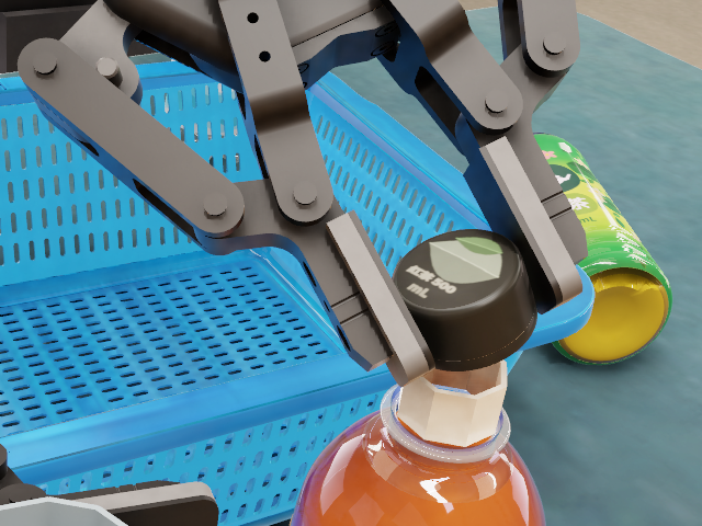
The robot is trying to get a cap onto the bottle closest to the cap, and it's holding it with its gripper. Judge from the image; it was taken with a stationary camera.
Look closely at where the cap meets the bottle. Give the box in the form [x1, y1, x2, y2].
[360, 200, 590, 430]
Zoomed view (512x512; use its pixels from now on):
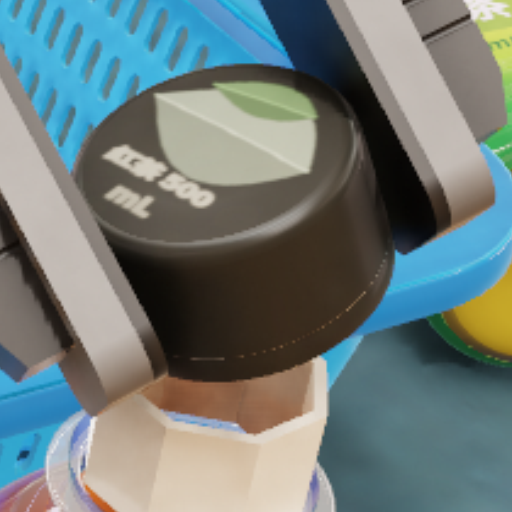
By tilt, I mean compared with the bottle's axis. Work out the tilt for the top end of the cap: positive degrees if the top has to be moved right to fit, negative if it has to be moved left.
+22°
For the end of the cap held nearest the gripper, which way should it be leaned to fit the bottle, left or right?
right
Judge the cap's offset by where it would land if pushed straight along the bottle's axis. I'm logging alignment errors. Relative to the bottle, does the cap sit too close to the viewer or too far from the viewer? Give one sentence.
It sits too close to the viewer.
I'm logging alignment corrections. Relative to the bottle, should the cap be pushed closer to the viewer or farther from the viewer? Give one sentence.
It should be pushed farther from the viewer.
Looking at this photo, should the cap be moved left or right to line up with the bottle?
It should be moved left.
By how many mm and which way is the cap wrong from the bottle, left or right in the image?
0.7 mm right
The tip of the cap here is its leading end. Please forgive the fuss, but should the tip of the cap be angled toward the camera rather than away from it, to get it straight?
Yes
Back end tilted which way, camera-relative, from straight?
Toward the camera.
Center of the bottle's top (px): [218, 369]
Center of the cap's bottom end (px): [247, 278]
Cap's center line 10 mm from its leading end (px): [226, 205]
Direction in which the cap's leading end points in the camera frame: [0.27, 0.76, 0.59]
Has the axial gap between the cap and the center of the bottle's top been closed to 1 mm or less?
No
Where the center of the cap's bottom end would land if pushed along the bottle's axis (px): [223, 382]
